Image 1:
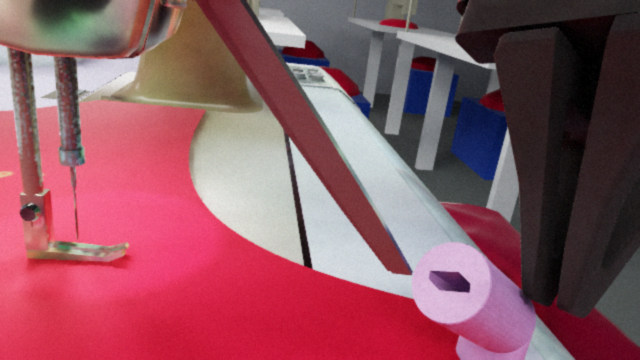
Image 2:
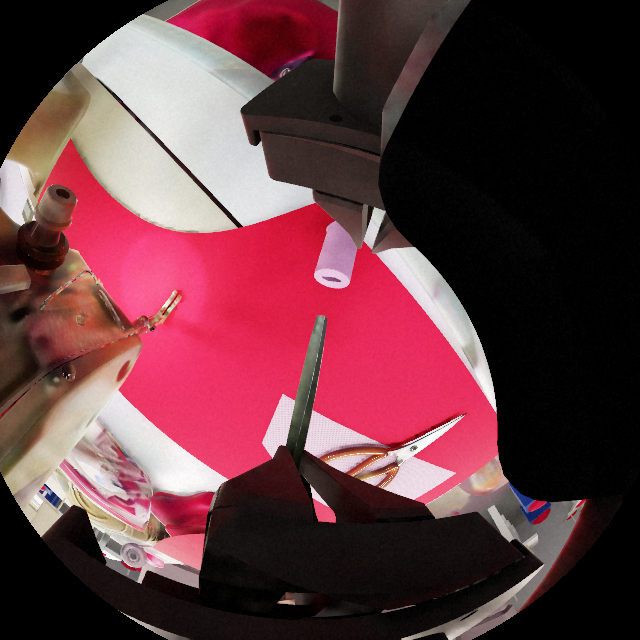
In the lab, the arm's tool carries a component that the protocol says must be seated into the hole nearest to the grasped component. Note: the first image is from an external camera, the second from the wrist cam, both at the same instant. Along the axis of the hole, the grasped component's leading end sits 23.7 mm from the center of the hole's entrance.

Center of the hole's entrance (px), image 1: (448, 281)
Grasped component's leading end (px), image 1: (400, 271)
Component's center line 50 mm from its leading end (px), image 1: (303, 126)
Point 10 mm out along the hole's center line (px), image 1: (433, 270)
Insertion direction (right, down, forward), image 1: [0.59, 0.44, 0.68]
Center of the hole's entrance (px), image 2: (331, 279)
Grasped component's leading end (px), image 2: (322, 316)
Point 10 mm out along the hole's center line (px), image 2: (328, 293)
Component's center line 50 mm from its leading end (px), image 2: (306, 395)
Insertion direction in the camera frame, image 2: [0.24, -0.91, 0.33]
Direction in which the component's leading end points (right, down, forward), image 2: [0.17, -0.82, 0.54]
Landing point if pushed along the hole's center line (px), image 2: (331, 283)
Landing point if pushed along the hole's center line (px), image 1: (442, 298)
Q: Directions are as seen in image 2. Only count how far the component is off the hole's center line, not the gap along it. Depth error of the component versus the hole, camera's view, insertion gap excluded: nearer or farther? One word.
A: farther
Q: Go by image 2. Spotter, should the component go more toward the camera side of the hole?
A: Yes
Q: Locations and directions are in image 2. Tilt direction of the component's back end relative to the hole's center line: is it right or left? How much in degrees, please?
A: Right, 2 degrees
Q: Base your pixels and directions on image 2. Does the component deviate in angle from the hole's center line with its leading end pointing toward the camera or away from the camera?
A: Away
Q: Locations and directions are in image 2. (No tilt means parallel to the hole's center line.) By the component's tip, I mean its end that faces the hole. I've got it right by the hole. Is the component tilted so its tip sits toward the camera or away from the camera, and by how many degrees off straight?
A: Tip away from the camera, 14°
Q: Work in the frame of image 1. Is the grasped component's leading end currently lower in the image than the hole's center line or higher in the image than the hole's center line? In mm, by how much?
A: Lower, 4.3 mm
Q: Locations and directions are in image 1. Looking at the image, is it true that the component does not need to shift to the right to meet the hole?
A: No
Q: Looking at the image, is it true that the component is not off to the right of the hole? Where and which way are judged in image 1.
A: Yes
